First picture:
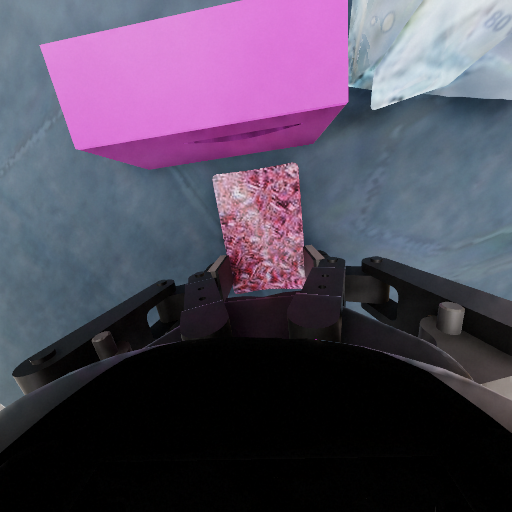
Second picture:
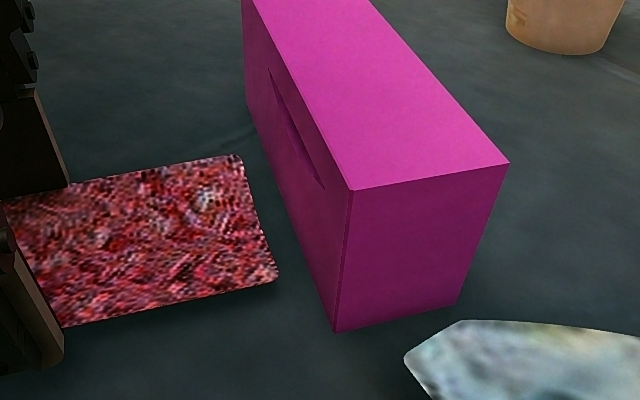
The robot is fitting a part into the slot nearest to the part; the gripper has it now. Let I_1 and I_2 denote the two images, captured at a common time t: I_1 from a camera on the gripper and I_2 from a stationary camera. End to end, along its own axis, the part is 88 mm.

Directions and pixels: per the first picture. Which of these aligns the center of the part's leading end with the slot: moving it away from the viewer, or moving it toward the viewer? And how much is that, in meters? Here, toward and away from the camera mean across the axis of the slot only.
0.0276 m toward

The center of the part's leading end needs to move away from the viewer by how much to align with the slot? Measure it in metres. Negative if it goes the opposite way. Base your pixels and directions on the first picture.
-0.0276

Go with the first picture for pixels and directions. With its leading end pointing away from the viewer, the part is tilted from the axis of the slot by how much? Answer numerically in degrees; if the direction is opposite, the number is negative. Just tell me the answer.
-0.9

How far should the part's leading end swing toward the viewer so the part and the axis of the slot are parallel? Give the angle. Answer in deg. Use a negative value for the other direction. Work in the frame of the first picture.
-0.9

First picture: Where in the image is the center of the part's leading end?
[253, 168]

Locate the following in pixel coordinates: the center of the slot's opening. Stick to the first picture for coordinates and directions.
[242, 136]

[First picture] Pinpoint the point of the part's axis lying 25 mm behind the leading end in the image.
[259, 208]

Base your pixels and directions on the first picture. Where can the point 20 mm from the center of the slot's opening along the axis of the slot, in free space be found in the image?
[248, 179]

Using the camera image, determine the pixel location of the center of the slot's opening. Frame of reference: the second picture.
[292, 131]

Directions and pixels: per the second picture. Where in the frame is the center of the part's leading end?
[258, 215]

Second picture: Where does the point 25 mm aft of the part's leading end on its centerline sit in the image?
[176, 232]

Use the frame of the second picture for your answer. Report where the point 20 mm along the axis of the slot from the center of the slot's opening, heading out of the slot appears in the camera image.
[220, 142]

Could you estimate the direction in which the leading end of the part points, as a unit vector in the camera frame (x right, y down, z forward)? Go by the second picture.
[0.95, -0.19, 0.25]

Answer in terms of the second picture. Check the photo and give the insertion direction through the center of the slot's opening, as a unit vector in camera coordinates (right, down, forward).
[0.95, -0.17, 0.25]

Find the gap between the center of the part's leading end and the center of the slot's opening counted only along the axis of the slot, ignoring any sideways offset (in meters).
0.0109

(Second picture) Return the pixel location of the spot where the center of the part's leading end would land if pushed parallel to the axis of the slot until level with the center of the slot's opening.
[293, 209]

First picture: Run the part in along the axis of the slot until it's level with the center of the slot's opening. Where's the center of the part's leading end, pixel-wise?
[251, 150]

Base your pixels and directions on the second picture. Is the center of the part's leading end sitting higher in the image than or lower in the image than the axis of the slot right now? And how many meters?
0.0226 m lower

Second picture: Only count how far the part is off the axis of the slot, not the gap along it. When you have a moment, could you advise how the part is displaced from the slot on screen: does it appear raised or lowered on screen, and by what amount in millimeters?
Lowered, 22.6 mm

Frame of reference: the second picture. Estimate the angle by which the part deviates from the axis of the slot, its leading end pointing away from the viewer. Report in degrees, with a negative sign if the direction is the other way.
-0.2
